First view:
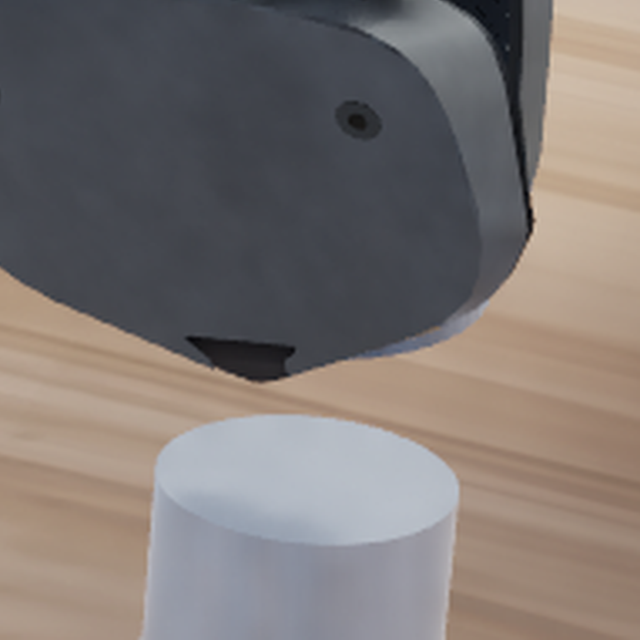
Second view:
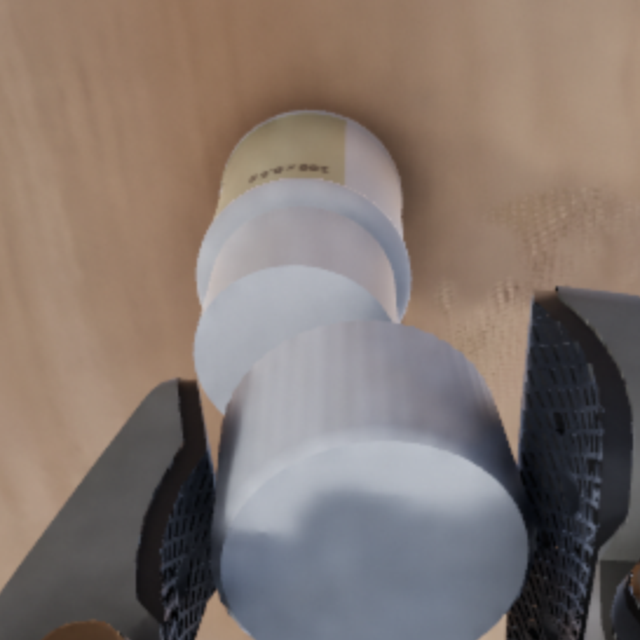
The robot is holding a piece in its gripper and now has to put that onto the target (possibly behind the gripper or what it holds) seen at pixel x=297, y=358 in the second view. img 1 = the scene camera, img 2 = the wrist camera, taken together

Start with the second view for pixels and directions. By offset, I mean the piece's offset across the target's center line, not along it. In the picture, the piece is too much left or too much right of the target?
Too much right

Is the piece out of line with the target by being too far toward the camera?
Yes

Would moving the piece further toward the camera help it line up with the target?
No

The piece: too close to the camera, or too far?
Too close

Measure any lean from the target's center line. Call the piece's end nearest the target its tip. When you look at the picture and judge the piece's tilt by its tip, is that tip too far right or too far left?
The tip is too far left.
